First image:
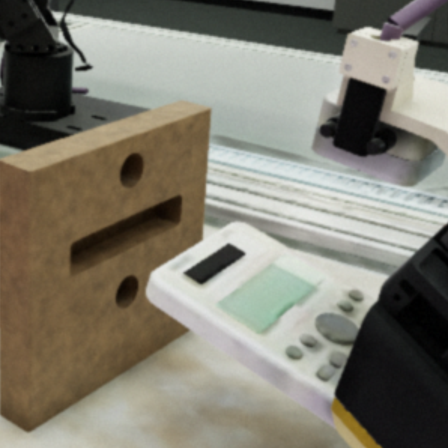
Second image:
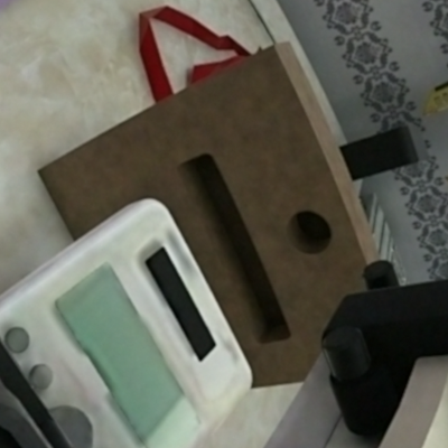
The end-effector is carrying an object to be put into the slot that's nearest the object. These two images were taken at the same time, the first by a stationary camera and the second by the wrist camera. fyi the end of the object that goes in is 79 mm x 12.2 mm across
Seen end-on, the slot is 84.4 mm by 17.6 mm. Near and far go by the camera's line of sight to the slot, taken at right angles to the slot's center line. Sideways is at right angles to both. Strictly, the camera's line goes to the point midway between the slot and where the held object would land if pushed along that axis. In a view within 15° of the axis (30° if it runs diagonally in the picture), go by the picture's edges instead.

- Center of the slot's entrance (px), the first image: (129, 232)
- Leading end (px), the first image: (191, 253)
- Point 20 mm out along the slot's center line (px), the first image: (162, 245)
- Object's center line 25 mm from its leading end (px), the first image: (236, 282)
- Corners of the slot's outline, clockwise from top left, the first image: (70, 243), (182, 192), (180, 224), (69, 278)
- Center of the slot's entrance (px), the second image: (237, 253)
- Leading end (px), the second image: (202, 293)
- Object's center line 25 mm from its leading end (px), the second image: (157, 335)
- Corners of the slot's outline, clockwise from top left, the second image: (174, 166), (210, 150), (293, 338), (257, 344)
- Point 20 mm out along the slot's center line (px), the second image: (217, 275)
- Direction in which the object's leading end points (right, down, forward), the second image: [0.67, -0.55, 0.50]
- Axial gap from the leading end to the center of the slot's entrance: 37 mm
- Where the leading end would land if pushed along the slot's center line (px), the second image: (240, 251)
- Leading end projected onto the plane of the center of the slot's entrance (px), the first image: (128, 229)
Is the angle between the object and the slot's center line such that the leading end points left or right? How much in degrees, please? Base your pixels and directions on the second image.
3 degrees right
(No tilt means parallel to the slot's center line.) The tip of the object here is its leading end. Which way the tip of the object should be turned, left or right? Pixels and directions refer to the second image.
It should be turned to the left.
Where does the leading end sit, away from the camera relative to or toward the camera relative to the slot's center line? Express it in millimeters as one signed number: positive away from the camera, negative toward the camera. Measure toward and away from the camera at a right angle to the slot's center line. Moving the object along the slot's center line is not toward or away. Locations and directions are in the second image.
-2
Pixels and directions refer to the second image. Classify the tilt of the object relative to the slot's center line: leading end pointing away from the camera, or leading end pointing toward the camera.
Toward
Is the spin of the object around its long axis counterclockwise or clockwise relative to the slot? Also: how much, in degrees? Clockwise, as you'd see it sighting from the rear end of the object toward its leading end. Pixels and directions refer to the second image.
0 degrees
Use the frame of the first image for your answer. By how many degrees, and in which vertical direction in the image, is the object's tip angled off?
10° up
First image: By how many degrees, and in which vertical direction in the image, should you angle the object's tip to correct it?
10° down
